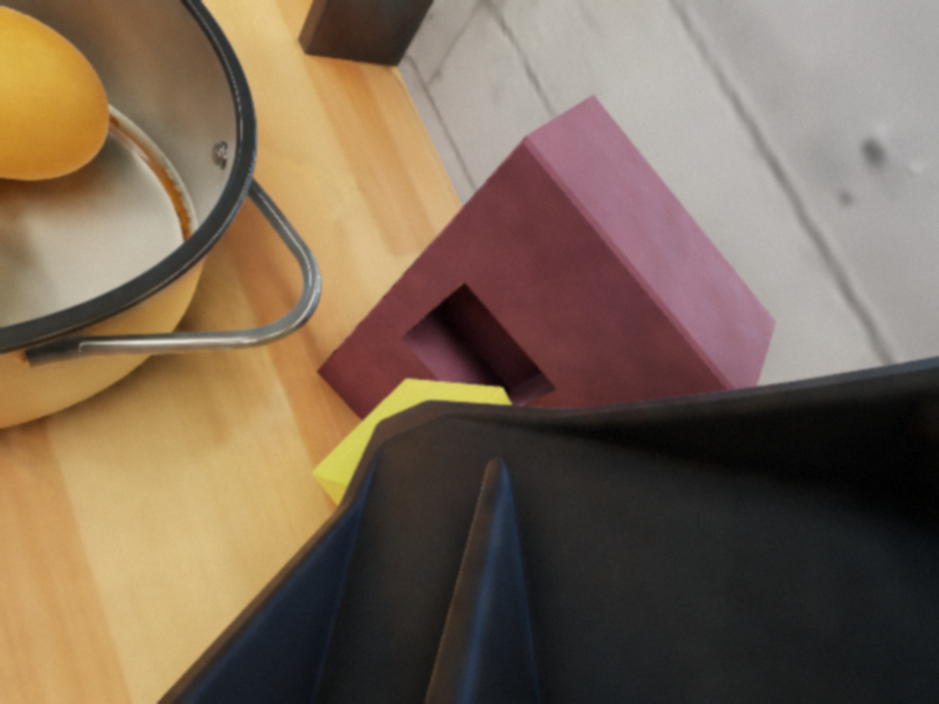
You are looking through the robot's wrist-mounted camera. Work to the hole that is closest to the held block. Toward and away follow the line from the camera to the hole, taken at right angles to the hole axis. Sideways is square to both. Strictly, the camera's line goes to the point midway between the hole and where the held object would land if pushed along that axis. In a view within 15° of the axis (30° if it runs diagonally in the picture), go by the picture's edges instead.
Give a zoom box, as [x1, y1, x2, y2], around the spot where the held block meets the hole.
[330, 210, 780, 660]
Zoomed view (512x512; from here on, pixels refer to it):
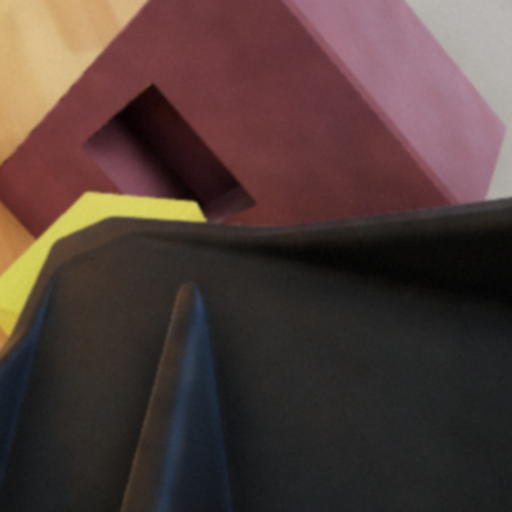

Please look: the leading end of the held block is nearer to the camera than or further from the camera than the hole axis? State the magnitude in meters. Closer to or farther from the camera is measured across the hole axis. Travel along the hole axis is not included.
0.0077 m nearer

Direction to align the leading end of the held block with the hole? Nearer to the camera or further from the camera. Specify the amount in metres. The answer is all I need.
0.0077 m further

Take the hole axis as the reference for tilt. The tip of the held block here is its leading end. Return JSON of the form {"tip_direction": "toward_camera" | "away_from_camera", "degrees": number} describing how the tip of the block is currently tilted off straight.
{"tip_direction": "toward_camera", "degrees": 7.1}

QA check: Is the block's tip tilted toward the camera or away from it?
The tip is tilted 7.1° toward the camera.

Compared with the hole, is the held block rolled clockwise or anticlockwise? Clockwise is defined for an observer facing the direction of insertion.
clockwise
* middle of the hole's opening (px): [161, 172]
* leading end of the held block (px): [171, 255]
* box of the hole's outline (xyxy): [80, 81, 258, 246]
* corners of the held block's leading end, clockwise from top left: [85, 190], [197, 200], [263, 325], [151, 295]
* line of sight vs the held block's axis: 63.1°
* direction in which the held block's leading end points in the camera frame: [0.58, -0.61, 0.54]
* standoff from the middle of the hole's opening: 0.0199 m
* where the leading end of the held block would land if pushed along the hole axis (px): [221, 192]
